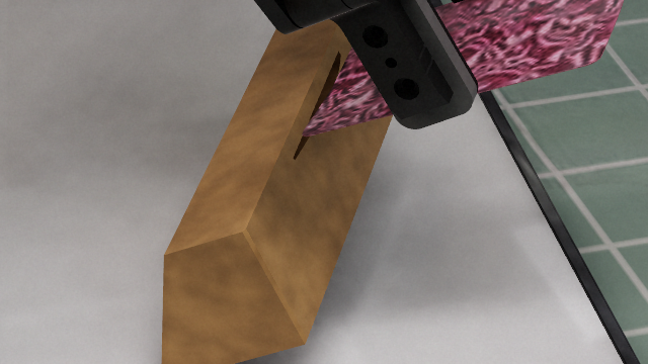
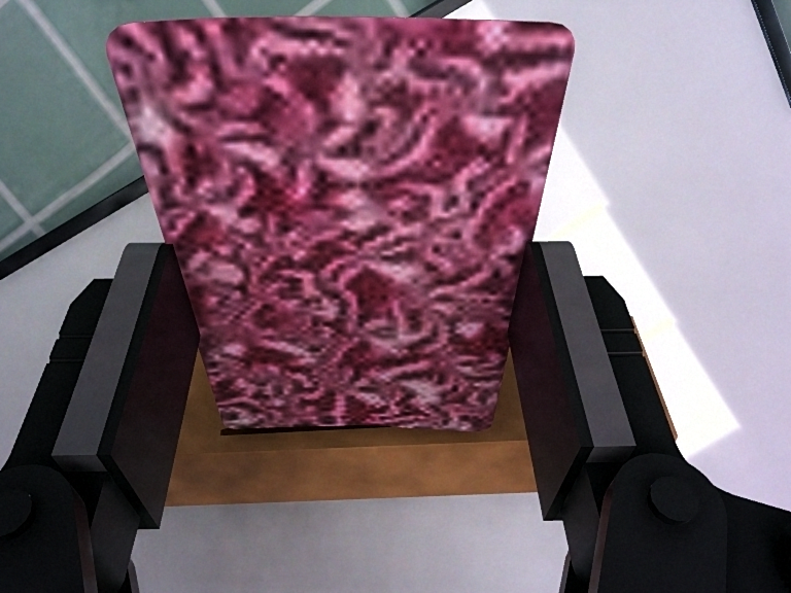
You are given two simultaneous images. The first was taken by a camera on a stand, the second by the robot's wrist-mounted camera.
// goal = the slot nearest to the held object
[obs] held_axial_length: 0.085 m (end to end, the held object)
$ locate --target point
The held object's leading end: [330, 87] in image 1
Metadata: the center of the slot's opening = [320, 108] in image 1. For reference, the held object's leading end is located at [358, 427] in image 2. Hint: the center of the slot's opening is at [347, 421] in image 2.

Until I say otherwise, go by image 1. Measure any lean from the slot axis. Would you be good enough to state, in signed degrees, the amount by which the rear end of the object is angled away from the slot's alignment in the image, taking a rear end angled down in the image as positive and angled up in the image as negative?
+2°
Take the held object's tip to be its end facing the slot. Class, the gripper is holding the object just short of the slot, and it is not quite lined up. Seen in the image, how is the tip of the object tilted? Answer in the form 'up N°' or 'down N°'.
up 2°
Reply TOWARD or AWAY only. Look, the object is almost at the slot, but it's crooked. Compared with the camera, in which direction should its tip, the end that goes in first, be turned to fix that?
TOWARD
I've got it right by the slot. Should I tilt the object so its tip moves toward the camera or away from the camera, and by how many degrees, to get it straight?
Tip toward the camera, 4°
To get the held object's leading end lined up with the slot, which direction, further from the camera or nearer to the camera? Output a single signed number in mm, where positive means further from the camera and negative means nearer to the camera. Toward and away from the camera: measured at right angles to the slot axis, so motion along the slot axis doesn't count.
+5.7
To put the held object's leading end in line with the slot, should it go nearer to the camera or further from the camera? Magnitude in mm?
further, 5.7 mm
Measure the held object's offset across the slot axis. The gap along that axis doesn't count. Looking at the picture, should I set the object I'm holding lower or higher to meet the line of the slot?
lower
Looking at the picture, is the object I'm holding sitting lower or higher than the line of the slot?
higher
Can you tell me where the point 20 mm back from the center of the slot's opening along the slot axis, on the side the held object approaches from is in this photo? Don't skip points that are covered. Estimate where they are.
[384, 87]
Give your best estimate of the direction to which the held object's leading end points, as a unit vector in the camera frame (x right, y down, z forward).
[-0.86, 0.22, 0.46]
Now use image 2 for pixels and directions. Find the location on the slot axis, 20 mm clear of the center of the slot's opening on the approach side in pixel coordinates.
[337, 366]
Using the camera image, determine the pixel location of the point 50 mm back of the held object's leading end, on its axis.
[352, 248]
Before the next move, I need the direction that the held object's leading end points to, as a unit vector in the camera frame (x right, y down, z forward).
[-0.02, 0.71, 0.71]
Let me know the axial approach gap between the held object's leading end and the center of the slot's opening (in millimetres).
7.2 mm
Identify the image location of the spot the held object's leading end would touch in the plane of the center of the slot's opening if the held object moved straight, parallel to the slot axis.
[361, 446]
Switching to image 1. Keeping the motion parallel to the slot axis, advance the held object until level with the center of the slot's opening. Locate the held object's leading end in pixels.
[306, 94]
